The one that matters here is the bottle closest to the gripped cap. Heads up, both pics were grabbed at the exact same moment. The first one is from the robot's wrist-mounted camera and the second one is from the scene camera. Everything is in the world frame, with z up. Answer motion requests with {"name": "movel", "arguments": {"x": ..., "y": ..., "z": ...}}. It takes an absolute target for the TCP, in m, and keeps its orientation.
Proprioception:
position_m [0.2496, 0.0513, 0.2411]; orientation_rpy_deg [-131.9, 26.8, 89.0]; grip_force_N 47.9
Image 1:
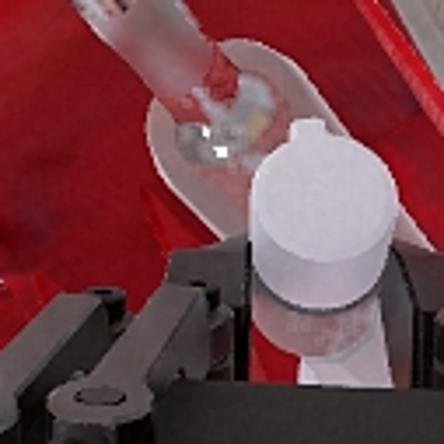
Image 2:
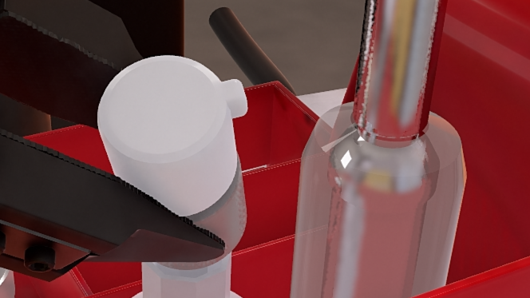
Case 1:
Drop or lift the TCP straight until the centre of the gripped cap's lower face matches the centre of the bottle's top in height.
{"name": "movel", "arguments": {"x": 0.2496, "y": 0.0513, "z": 0.2318}}

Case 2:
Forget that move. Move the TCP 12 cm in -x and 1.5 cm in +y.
{"name": "movel", "arguments": {"x": 0.1296, "y": 0.0663, "z": 0.2411}}
